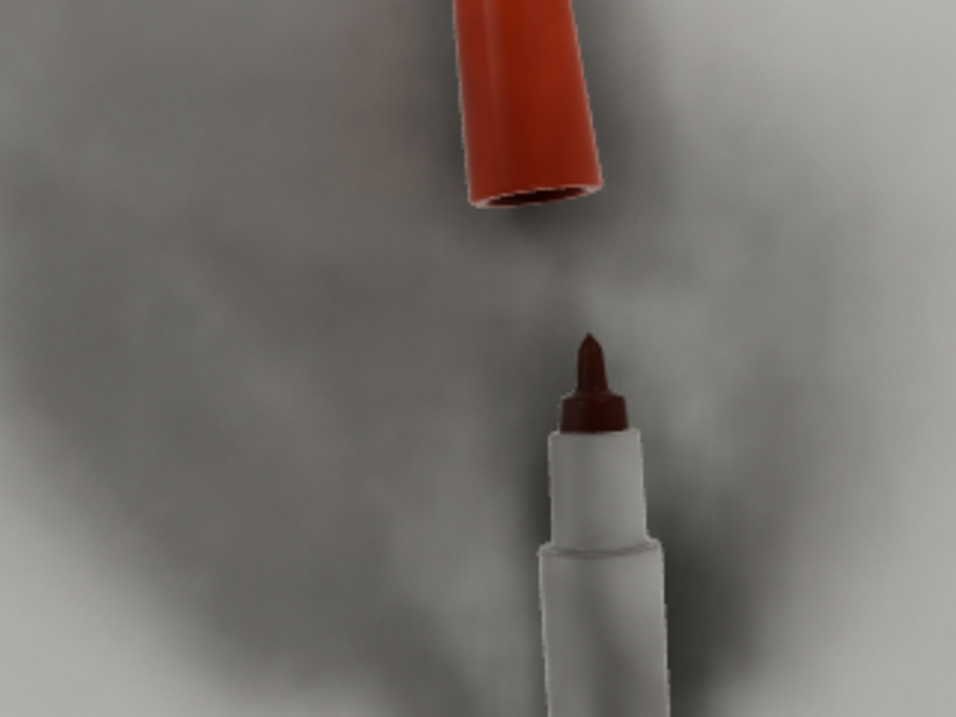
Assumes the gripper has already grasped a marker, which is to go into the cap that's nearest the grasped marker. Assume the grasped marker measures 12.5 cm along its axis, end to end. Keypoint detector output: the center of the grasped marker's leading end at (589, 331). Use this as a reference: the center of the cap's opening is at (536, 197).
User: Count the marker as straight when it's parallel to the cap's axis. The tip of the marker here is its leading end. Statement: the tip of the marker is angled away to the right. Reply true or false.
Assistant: true
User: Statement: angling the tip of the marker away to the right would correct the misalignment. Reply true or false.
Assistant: false
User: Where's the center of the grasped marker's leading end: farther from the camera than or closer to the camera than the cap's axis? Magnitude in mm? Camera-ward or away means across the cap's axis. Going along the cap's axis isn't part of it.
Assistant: Hard to tell from this view: probably between 8 mm closer and 6 mm farther. I'd look again from closer, or from another side.
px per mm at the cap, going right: 8.2
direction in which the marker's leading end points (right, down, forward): [-0.05, -1.00, 0.06]
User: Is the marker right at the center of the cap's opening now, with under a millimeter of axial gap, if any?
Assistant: no
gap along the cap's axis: 17 mm
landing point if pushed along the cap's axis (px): (570, 192)
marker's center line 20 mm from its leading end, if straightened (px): (612, 494)
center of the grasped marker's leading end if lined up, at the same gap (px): (555, 336)
